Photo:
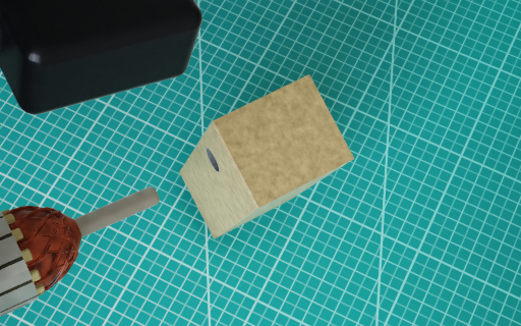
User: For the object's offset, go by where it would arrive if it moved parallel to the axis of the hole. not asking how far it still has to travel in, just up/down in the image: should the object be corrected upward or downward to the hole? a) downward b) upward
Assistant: b
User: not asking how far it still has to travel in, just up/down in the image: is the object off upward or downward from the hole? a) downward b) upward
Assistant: a
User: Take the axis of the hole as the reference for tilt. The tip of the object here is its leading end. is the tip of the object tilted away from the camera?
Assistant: yes
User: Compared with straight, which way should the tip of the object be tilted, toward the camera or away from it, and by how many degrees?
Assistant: Toward the camera, 3°
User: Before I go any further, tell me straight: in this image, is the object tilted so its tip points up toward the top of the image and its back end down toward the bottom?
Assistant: No
